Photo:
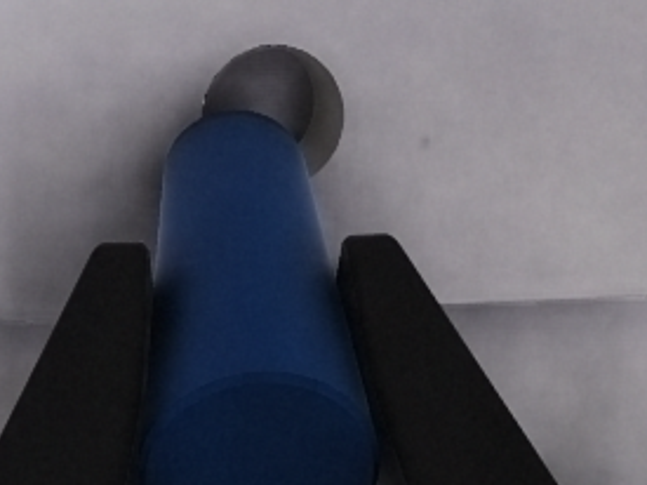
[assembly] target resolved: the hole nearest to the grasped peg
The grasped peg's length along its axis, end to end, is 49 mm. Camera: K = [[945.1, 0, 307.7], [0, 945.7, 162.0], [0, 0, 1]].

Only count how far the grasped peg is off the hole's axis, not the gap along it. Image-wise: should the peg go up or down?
Up
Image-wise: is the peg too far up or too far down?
Too far down
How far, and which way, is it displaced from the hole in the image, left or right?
5 mm left
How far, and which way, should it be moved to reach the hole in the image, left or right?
5 mm right
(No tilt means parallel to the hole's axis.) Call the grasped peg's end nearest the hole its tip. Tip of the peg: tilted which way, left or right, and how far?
8° to the right
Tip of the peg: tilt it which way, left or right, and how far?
8° to the left
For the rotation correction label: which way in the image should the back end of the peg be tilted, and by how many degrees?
Right, 8°
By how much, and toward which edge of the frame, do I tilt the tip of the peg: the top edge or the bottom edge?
12° toward the bottom edge
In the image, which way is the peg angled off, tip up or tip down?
Tip up
